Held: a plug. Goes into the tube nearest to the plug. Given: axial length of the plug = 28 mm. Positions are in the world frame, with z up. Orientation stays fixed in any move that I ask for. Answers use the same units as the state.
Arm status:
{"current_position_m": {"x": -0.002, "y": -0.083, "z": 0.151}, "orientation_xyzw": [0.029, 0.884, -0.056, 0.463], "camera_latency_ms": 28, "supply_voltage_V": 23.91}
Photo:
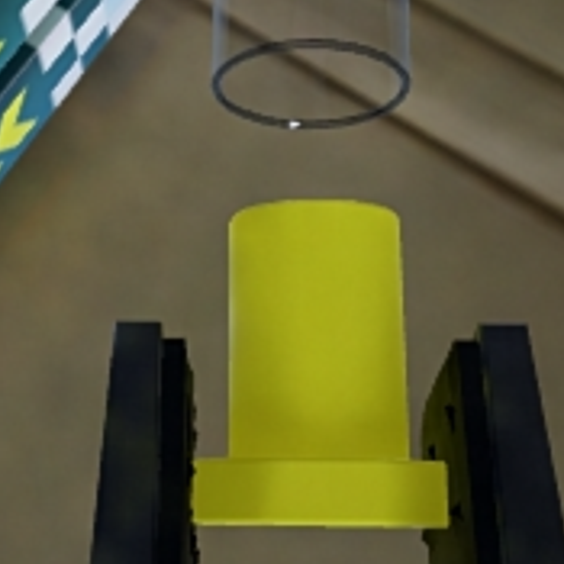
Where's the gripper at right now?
{"x": -0.002, "y": -0.083, "z": 0.151}
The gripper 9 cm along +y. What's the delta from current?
{"x": 0.000, "y": 0.090, "z": 0.000}
